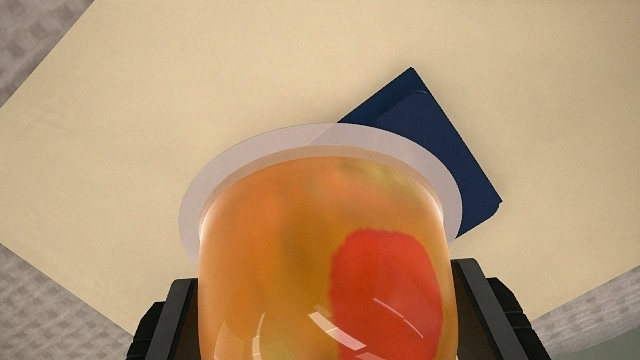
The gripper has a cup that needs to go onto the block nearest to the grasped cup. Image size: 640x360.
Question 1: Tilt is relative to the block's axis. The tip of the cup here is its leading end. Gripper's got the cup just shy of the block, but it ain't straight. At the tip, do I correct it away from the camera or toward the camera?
Away
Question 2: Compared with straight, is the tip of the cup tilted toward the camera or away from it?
The tip is tilted 17° toward the camera.
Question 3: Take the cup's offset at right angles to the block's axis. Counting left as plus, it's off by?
30.8 mm
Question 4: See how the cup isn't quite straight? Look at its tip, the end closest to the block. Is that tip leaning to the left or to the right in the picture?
Right
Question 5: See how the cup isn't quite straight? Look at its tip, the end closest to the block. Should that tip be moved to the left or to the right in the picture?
Left
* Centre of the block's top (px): (400, 197)
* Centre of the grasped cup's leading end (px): (320, 242)
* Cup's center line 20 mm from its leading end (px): (324, 299)
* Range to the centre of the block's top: 13.4 cm
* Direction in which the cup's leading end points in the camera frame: [-0.05, -0.68, 0.73]
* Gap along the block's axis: 20.1 mm
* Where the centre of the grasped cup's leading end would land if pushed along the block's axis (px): (318, 211)
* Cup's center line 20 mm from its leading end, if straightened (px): (322, 284)
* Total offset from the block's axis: 30.9 mm
